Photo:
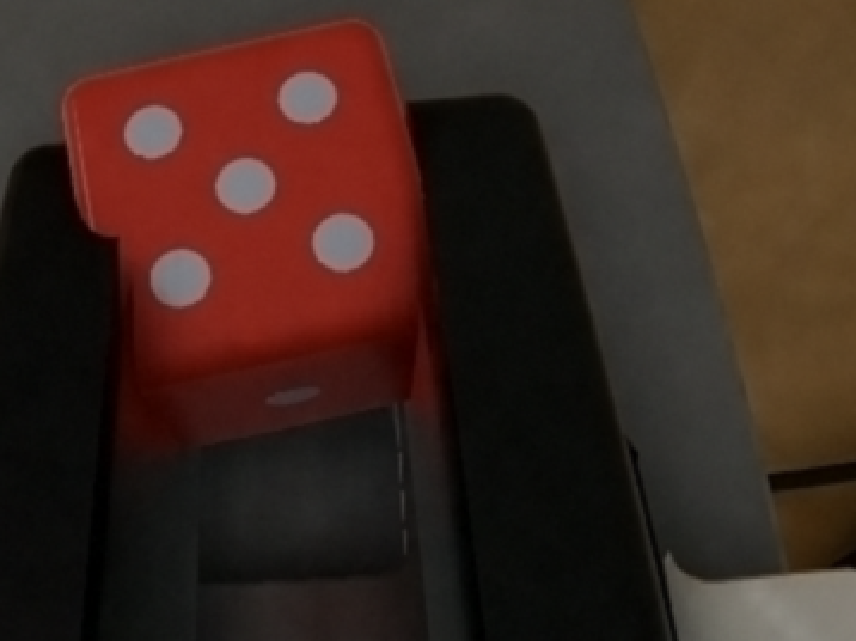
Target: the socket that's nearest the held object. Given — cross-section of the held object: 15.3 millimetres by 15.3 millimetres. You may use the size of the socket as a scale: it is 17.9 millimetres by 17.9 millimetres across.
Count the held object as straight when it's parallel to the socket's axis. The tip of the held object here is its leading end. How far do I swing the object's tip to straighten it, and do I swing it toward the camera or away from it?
19°, toward the camera

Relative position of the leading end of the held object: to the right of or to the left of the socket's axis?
right

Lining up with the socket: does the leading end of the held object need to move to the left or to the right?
left

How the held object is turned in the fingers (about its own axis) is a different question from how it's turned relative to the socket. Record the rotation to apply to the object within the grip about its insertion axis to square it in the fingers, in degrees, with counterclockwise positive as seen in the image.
-8°

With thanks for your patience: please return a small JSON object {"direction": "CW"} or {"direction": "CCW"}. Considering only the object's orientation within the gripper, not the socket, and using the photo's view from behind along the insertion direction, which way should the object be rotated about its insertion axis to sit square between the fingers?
{"direction": "CW"}

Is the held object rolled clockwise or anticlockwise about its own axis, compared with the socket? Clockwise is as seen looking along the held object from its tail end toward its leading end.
anticlockwise

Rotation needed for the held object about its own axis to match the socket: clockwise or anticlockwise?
clockwise

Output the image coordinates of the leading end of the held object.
(272, 296)

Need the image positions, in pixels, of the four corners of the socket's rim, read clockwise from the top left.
(133, 352), (392, 336), (408, 574), (117, 587)

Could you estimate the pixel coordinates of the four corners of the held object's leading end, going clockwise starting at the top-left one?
(114, 200), (376, 142), (443, 398), (160, 460)

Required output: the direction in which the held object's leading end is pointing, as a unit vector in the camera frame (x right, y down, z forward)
[0.09, 0.37, 0.92]

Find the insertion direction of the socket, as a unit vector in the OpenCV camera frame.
[0.12, 0.66, 0.74]

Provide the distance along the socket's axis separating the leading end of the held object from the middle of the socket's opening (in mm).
16.5 mm

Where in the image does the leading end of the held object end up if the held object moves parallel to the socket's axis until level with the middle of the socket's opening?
(299, 451)

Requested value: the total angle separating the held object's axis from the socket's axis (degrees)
20 degrees
